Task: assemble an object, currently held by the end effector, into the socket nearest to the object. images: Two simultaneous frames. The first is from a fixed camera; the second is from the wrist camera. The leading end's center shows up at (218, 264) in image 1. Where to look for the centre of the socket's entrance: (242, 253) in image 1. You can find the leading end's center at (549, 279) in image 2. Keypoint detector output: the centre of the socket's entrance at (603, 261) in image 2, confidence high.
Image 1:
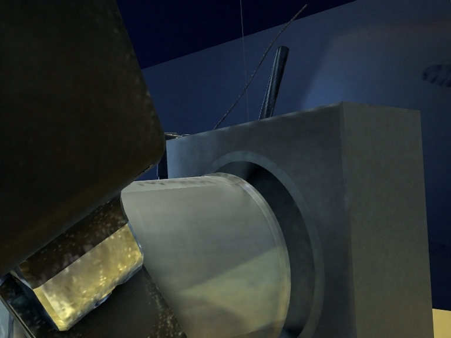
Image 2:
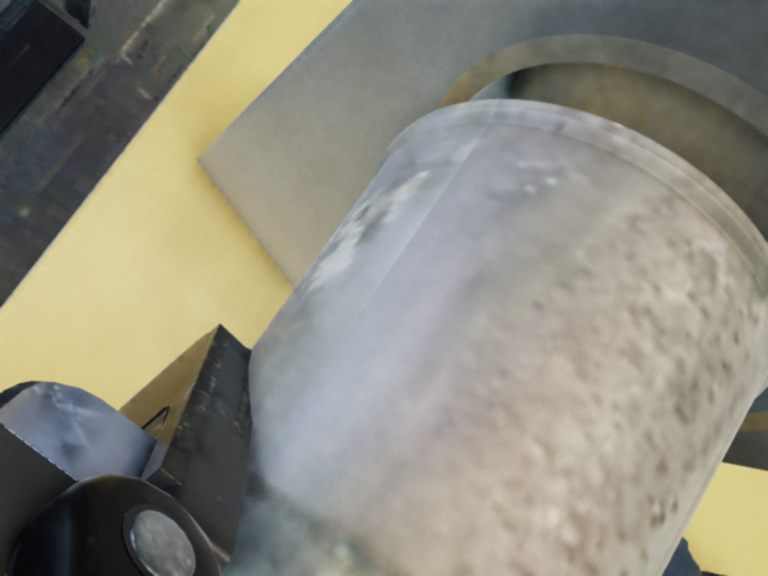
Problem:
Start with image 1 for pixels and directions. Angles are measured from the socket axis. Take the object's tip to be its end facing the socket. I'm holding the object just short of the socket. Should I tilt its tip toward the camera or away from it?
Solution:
Toward the camera.
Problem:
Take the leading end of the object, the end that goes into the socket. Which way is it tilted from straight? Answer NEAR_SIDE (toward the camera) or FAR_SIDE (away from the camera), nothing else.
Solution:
FAR_SIDE
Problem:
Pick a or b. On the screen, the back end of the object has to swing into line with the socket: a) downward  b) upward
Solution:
a
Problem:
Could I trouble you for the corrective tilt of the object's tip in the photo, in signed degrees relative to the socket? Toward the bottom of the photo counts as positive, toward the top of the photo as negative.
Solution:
-2.8°
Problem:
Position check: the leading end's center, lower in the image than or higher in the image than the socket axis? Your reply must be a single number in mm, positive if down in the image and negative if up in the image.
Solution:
2.1
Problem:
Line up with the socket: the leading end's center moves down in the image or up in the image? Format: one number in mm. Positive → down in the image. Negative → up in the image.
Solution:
-2.1
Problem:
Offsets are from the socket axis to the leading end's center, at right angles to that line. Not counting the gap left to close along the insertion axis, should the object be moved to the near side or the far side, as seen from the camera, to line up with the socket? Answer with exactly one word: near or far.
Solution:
near
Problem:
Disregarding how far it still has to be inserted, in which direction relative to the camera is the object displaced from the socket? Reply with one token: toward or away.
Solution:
away
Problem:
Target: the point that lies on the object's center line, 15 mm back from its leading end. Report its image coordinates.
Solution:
(185, 270)
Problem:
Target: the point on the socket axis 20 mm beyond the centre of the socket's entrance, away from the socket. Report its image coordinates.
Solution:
(196, 263)
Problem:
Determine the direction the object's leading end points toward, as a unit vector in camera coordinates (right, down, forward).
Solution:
[0.73, 0.05, 0.68]
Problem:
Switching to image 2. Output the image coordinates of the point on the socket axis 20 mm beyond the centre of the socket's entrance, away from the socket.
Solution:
(532, 342)
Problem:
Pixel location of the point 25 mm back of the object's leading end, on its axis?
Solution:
(470, 403)
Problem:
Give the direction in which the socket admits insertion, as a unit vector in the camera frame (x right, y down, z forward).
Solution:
[0.67, -0.62, 0.42]
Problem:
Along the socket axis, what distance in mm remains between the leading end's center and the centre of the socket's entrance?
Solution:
8.6 mm
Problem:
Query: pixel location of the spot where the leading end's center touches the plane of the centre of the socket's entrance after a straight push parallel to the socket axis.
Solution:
(579, 247)
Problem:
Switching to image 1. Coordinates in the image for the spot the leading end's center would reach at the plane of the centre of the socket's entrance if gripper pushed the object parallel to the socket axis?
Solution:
(237, 260)
